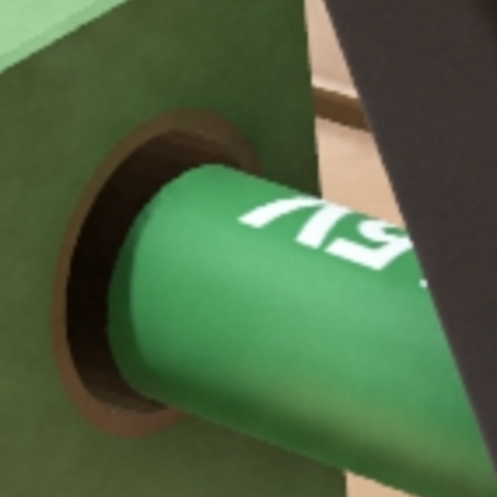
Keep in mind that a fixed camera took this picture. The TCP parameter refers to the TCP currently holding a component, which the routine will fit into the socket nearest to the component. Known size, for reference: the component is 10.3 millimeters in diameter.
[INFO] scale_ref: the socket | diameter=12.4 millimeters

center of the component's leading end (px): (176, 278)
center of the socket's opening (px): (161, 272)
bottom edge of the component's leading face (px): (137, 393)
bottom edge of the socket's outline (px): (119, 414)
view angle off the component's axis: 55 deg
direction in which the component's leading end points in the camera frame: [-0.77, -0.30, 0.56]

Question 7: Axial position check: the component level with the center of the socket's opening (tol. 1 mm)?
yes
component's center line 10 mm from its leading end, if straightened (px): (360, 332)
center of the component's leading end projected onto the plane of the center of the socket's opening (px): (167, 275)

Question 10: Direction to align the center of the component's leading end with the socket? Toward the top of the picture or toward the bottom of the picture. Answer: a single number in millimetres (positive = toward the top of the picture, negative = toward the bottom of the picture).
0.0

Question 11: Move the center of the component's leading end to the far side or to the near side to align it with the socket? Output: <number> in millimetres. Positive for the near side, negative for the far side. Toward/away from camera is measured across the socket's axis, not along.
0.5

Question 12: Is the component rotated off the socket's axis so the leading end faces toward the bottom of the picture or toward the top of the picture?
up

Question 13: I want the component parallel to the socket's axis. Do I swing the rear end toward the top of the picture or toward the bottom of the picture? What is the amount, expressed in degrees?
3 deg up
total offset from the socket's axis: 0.5 mm
